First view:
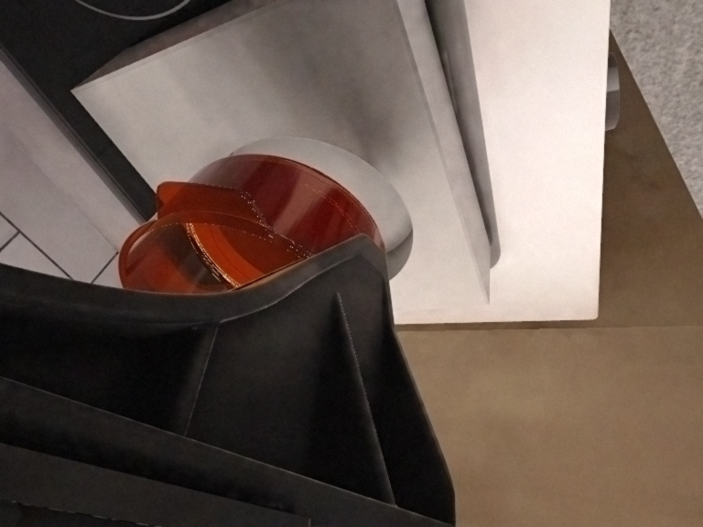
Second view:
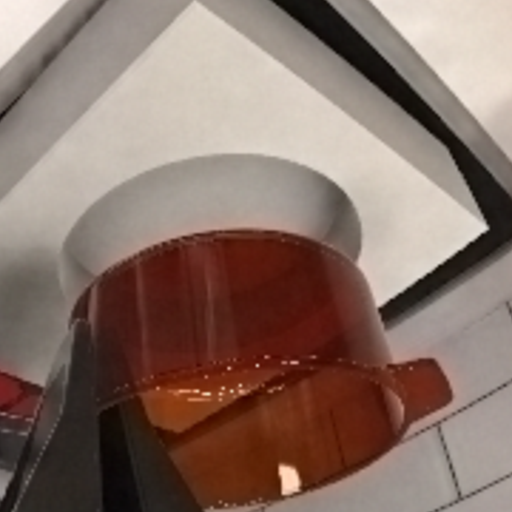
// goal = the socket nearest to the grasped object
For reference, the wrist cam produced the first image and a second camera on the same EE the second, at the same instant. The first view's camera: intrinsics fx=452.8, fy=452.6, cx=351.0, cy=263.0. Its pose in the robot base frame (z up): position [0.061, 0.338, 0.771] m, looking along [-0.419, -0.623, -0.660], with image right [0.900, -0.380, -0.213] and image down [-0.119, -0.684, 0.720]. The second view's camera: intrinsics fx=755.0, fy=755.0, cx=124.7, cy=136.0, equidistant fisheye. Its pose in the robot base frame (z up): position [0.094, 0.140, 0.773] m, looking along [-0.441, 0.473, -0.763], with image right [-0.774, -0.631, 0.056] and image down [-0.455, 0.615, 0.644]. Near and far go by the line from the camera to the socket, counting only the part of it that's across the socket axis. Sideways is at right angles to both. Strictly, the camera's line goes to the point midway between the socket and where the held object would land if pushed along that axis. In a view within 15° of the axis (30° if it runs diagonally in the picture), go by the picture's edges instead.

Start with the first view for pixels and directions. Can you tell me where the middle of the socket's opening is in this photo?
(309,228)

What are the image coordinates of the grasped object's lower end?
(284,243)

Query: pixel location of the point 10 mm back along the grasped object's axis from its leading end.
(275,261)

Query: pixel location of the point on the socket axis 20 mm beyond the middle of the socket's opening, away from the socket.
(294,264)

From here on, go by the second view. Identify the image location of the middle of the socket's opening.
(213,268)

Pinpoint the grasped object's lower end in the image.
(220,319)

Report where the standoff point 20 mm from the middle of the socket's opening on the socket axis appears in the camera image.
(223,329)

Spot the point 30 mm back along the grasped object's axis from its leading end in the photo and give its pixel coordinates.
(233,421)

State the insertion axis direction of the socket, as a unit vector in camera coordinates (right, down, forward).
[-0.06, -0.64, 0.76]

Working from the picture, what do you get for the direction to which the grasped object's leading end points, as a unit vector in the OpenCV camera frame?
[-0.03, -0.68, 0.73]

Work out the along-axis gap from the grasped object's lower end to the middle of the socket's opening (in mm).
12 mm

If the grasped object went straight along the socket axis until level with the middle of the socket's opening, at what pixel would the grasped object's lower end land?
(214,283)

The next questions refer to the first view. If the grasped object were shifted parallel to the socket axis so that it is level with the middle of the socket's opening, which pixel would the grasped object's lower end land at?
(294,221)

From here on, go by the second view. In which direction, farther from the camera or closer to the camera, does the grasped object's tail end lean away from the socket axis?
Farther

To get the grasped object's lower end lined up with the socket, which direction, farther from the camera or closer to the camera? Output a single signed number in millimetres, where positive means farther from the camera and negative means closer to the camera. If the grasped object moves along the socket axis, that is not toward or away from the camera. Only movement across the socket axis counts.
-7

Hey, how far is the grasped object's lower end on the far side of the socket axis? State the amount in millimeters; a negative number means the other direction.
+7

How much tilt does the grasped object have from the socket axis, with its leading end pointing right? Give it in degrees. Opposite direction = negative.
+2

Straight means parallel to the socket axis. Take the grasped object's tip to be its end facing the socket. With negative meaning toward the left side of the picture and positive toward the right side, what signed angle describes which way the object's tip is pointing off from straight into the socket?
+2°

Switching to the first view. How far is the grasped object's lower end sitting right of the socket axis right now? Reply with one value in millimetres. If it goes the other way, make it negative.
-7
